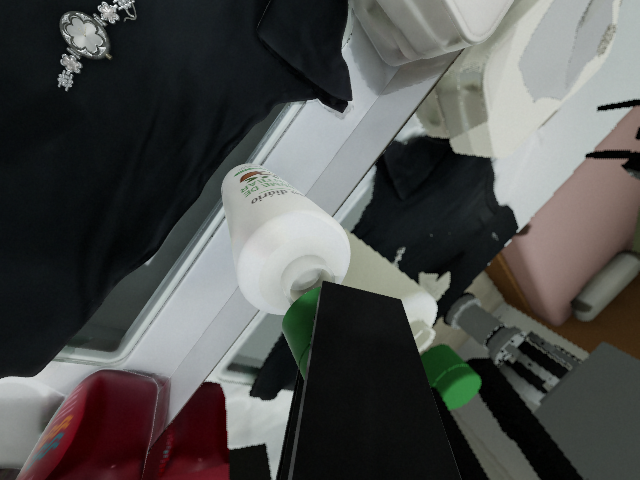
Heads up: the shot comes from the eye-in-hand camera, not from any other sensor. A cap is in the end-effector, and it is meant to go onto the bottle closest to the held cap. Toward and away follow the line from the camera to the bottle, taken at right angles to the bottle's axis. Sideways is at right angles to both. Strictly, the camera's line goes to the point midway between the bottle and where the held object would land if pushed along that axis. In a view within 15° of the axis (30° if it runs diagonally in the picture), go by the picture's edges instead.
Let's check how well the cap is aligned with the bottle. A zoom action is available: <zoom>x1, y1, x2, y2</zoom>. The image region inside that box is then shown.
<zoom>260, 250, 380, 370</zoom>
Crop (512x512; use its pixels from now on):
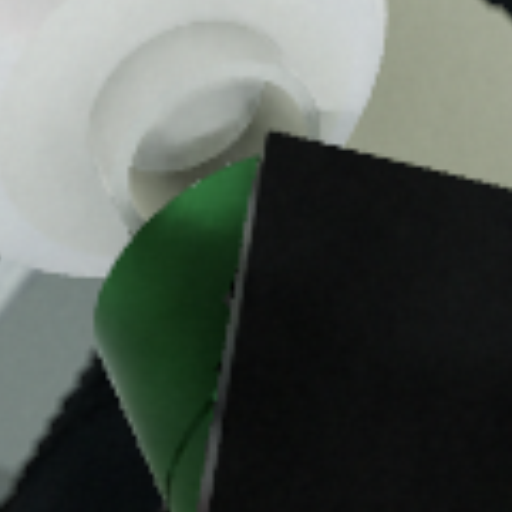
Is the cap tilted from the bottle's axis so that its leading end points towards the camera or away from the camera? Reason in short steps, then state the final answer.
If it were straight, the cap would be seen about 49° from end-on
It's seen about 57° from end-on
Its tail end leans 57 - 49 = 8° away from the camera, so its leading end points towards the camera
So: Towards
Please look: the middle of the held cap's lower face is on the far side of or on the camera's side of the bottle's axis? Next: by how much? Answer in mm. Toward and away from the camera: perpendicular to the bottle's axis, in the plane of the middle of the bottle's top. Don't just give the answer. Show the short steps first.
Leading end at [239, 268], bottle at [221, 160]
Gap along the axis ≈ 14.5 mm
Pushed straight on, it lands at [192, 182]
Its miss has a component of 3.7 px away from the camera
Scale that way ≈ 6.41 px/mm
Offset = 3.7 / 6.41 = 0.6 mm
So: Far side, 0.6 mm
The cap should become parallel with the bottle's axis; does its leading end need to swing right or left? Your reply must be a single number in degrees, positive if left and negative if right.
-2
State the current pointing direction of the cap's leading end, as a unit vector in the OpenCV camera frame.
[-0.47, -0.50, 0.73]
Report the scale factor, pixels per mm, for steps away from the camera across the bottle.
6.4
